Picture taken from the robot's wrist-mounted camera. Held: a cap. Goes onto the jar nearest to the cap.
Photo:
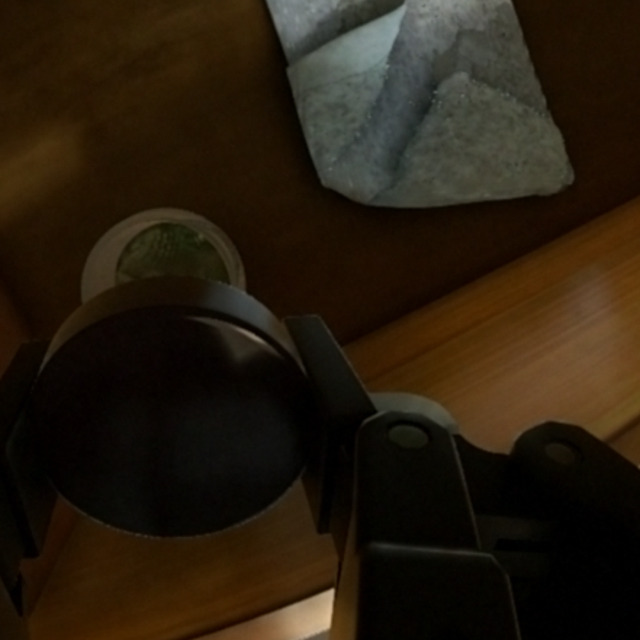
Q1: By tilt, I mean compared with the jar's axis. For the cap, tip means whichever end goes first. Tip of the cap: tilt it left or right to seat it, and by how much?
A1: Right by 5.1°

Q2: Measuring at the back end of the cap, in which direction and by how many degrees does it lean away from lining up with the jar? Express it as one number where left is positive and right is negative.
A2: -5.1°

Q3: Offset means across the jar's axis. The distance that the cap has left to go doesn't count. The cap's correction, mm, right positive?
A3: -7.0 mm

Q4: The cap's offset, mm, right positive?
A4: 7.0 mm

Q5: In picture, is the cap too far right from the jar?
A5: Yes

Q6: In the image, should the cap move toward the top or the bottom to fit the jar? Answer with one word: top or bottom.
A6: top

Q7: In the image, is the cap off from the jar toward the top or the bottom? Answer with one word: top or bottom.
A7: bottom

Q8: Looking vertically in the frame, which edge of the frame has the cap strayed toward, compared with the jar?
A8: The bottom edge

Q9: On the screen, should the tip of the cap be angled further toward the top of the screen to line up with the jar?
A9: No

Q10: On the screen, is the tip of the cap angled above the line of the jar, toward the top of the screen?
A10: Yes

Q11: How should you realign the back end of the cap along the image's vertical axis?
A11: Tilt it up
